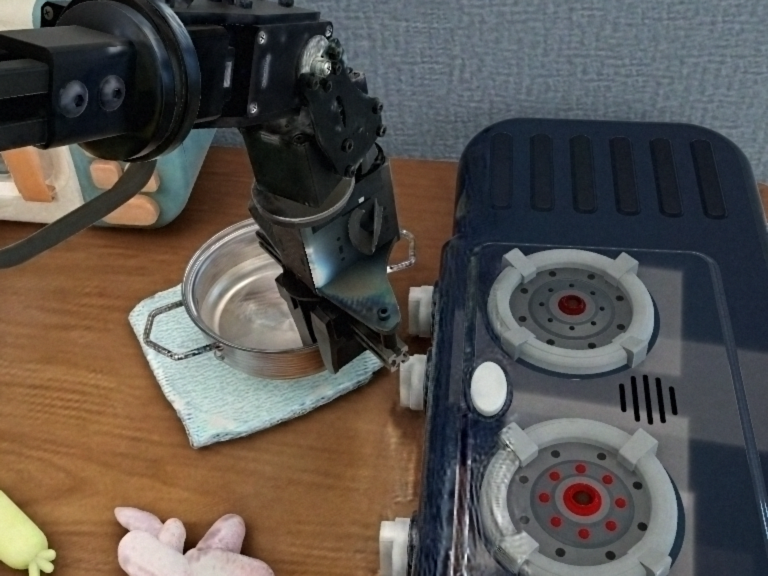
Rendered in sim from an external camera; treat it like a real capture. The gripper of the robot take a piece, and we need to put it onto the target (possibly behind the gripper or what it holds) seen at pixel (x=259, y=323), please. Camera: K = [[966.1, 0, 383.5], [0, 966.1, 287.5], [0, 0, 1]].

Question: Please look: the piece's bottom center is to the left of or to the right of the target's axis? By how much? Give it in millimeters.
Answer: Right, 15.6 mm
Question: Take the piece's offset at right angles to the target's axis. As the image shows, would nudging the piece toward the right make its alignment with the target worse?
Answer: Yes
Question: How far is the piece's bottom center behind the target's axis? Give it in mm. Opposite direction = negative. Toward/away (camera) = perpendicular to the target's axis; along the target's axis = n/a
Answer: -16.4
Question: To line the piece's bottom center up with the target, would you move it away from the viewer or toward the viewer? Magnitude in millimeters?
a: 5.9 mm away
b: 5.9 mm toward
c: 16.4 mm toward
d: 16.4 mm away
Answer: d
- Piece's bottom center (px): (289, 320)
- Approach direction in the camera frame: [0.03, 0.71, 0.71]
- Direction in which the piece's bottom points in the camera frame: [0.03, 0.71, 0.70]
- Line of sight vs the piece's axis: 44.2°
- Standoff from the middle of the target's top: 15.9 mm
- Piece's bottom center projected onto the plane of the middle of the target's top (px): (291, 340)
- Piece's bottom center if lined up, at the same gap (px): (256, 303)
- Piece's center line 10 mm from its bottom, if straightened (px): (287, 307)
